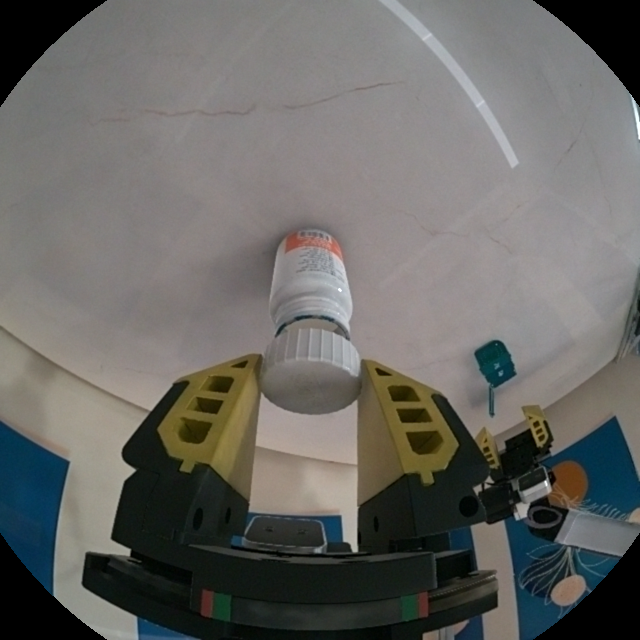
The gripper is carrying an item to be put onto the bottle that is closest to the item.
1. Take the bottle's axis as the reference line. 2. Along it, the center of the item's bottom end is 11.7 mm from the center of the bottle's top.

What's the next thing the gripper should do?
Swing the item's rear end 5° right and 4° farther from the camera, pivoting on its leading end. Then push it straight on.
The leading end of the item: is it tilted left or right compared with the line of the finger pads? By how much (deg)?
1° right
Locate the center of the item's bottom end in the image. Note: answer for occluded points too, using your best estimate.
[311, 362]
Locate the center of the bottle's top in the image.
[312, 342]
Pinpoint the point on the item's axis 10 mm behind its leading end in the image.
[310, 381]
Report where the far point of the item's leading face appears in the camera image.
[312, 389]
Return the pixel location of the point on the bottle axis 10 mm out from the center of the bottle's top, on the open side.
[312, 360]
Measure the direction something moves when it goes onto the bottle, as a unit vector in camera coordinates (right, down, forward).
[-0.05, -0.71, 0.70]
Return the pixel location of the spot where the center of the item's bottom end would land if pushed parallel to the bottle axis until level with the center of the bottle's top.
[310, 342]
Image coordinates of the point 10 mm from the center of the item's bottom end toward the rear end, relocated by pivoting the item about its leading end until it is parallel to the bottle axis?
[312, 382]
